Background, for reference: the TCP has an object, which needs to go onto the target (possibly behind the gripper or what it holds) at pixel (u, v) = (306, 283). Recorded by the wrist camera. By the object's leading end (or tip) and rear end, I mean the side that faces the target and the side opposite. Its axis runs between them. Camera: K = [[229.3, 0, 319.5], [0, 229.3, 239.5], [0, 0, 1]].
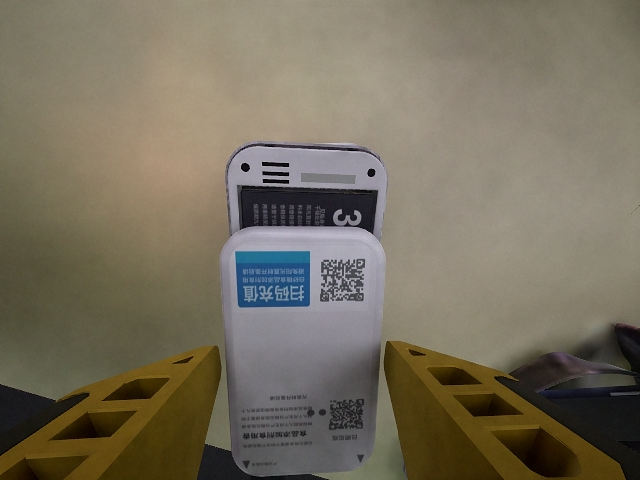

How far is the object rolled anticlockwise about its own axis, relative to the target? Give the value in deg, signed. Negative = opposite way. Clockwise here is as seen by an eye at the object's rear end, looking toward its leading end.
1

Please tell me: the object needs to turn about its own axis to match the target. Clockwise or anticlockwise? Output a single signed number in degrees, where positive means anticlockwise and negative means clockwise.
-1

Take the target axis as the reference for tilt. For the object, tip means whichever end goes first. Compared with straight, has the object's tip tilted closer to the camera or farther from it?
Farther from the camera.

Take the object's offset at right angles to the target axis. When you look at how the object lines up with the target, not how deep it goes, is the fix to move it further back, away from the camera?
No

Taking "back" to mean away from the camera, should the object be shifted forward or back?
forward

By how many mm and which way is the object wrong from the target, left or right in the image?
2 mm left

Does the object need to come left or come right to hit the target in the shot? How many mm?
Right, 2 mm
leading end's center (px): (304, 356)
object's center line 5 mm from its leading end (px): (304, 365)
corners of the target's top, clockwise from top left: (238, 189), (376, 193), (358, 354), (249, 357)
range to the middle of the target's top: 9.3 cm
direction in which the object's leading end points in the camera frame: [-0.06, -0.17, 0.98]
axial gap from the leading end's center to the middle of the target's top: 9 mm
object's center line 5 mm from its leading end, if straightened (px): (304, 367)
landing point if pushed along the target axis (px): (304, 341)
